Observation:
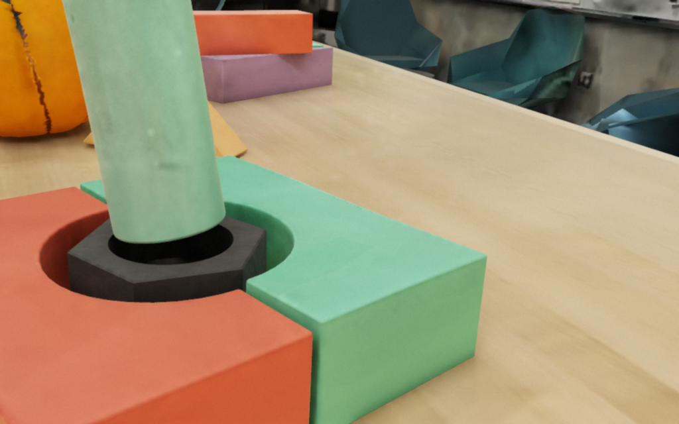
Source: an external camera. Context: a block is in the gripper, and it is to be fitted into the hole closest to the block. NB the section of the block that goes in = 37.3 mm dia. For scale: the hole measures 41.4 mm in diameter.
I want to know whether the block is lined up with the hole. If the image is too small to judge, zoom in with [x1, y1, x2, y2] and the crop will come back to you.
[0, 0, 400, 400]
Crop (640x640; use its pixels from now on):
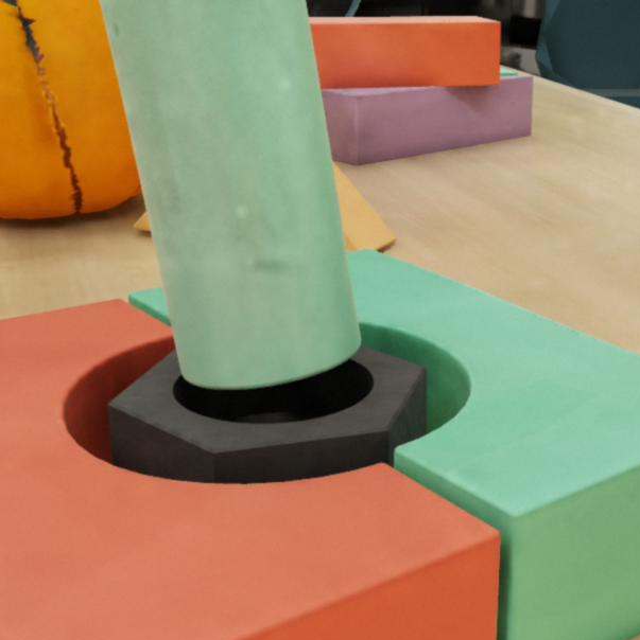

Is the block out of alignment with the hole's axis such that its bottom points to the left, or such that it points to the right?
right

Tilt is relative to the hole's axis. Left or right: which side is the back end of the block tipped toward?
Left

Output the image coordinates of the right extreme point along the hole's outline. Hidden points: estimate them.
(373, 378)

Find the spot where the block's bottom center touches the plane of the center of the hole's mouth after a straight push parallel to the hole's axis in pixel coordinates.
(274, 384)

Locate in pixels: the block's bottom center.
(273, 359)

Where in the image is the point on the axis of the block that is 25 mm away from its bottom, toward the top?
(251, 244)

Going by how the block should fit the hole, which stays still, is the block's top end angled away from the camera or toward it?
The top end is angled 3.7 degrees away from the camera.

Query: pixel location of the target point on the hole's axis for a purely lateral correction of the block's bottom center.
(274, 358)

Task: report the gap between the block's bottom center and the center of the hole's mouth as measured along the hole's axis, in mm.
5.6

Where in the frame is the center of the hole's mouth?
(275, 383)

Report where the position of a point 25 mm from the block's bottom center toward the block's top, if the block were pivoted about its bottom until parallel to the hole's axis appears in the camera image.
(268, 244)

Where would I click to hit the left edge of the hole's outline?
(172, 388)

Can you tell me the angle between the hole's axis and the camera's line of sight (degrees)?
67.7
